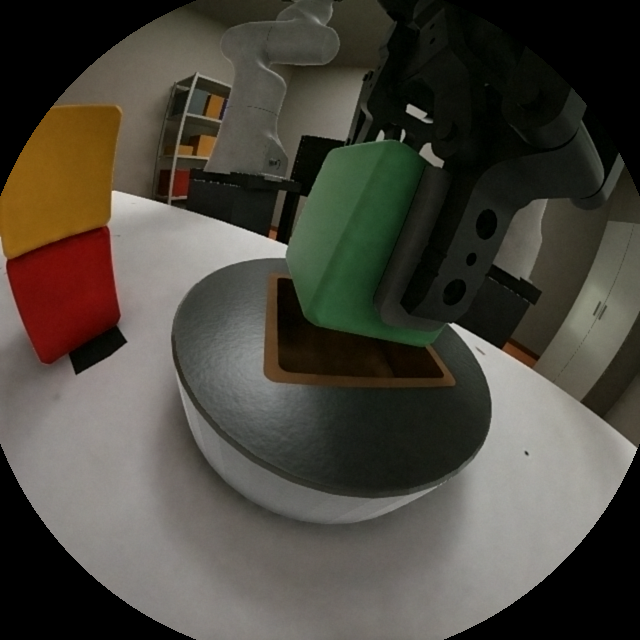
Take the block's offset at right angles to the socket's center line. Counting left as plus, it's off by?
3.4 mm
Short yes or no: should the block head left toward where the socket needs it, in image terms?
No
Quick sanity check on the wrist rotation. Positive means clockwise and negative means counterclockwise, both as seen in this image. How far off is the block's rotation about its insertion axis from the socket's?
-5°
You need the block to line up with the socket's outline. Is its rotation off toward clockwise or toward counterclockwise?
It's off toward counterclockwise.
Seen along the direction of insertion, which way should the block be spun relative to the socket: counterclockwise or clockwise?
It should be spun clockwise.
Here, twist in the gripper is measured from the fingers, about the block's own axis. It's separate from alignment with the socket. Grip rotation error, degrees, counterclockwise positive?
+6°
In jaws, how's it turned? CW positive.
-6°
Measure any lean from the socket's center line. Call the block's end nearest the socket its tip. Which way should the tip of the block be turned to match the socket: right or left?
Right
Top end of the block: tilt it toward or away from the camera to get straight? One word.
toward
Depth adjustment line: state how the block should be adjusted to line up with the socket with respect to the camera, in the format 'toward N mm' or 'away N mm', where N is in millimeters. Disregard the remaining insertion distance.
toward 8.1 mm
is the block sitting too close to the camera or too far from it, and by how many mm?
too far from the camera, 8.1 mm
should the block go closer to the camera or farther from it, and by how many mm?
closer to the camera, 8.1 mm
